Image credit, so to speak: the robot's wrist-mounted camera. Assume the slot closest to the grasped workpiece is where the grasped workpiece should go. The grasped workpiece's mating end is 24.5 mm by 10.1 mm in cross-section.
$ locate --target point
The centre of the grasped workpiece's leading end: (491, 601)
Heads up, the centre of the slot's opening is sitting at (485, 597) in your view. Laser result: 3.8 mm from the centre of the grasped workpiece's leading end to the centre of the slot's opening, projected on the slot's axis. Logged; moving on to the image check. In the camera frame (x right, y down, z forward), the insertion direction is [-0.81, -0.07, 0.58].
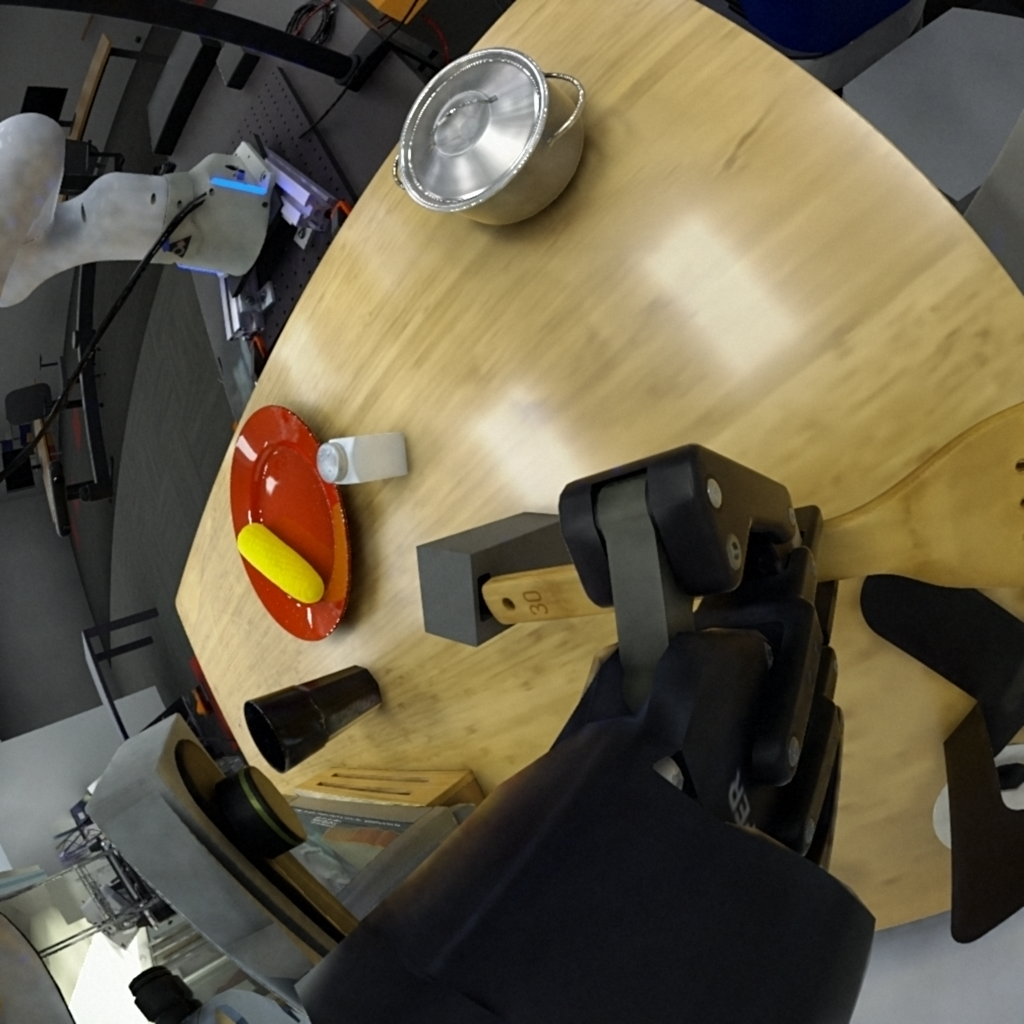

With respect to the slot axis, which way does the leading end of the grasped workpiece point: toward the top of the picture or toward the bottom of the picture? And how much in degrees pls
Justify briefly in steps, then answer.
Leading end at (491, 601)
50 mm back along its center line: (565, 591)
If it were straight, that would be at (576, 619)
The difference has a component of 24.6 px toward the top of the picture
At about 2.19 px/mm, that's 24.6 / 2.19 = 11.2 mm
Its back end leans asin(11.2 / 50) = 13° that way, so its leading end points toward the bottom of the picture
So: down, 13°

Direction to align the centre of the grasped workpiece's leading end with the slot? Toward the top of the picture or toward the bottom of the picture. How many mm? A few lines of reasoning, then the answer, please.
Leading end at (491, 601), slot at (485, 597)
Gap along the axis ≈ 3.8 mm
Pushed straight in, it lands at (485, 600)
Its miss has a component of 3.0 px toward the bottom of the picture
Scale that way ≈ 1.92 px/mm
Offset = 3.0 / 1.92 = 1.6 mm
So: up, 1.6 mm

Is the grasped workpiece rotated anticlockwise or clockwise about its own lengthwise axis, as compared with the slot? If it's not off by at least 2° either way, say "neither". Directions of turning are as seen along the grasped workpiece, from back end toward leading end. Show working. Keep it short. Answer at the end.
Across its leading end, its midline runs from (484, 589) to (498, 614)
Matched to the slot, that would run from (487, 587) to (495, 616)
So it's rolled about 15° anticlockwise
So: anticlockwise

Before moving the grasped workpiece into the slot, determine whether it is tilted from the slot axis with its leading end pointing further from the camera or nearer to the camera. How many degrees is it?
further, 14°
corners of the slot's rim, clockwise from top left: (477, 577), (490, 571), (493, 616), (480, 623)
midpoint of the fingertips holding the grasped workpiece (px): (798, 550)
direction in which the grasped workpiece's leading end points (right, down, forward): [-0.69, 0.21, 0.69]
